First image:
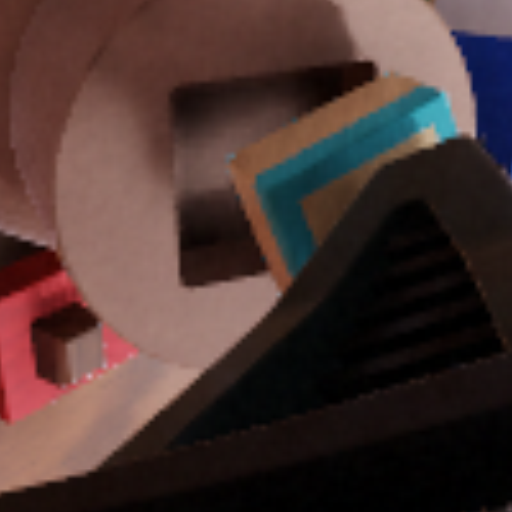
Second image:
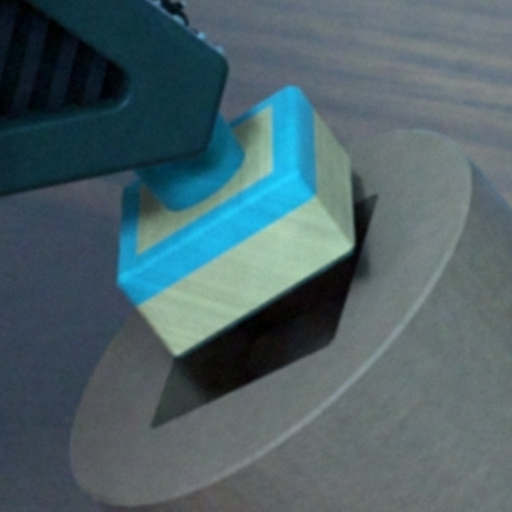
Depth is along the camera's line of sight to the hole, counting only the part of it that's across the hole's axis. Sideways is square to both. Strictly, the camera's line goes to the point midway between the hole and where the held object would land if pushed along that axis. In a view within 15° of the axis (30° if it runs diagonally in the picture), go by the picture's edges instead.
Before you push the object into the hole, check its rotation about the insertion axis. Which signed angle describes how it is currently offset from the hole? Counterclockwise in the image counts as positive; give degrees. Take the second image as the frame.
+18°
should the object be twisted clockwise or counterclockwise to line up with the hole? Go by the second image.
clockwise
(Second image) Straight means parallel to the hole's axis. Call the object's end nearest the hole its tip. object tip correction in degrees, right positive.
5
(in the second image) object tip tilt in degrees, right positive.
-5
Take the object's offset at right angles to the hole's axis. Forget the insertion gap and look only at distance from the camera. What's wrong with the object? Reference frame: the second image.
Too close to the camera.
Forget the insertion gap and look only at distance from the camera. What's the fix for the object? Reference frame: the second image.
Move it away from the camera.
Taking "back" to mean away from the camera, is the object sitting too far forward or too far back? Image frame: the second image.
too far forward
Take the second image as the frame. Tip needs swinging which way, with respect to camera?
Away from the camera.
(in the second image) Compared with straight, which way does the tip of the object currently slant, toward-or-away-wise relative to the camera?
Toward the camera
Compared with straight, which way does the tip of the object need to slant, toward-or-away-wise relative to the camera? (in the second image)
Away from the camera
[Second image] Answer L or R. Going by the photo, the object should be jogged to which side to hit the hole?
L
